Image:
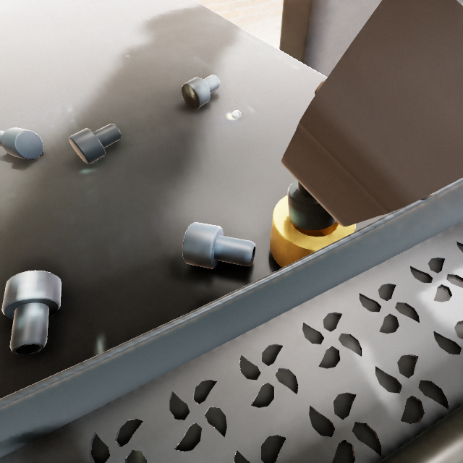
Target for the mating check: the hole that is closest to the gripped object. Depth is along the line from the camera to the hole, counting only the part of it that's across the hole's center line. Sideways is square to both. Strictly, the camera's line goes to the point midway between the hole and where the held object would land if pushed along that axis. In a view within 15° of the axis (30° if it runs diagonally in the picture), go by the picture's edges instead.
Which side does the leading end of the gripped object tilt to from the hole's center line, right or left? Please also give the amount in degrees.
11° right
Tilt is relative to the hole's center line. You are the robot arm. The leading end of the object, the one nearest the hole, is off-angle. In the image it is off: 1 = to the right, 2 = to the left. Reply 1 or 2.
1
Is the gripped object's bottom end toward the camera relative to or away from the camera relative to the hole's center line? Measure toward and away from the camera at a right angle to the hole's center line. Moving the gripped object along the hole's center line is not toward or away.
toward
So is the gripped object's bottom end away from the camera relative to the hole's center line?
no
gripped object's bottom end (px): [313, 215]
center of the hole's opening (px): [313, 217]
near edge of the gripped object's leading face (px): [307, 231]
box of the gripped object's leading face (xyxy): [289, 199, 338, 232]
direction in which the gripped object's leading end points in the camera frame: [0.19, 0.70, 0.69]
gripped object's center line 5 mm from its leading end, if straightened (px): [315, 206]
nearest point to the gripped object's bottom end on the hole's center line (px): [315, 212]
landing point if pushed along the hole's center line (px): [311, 220]
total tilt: 11°
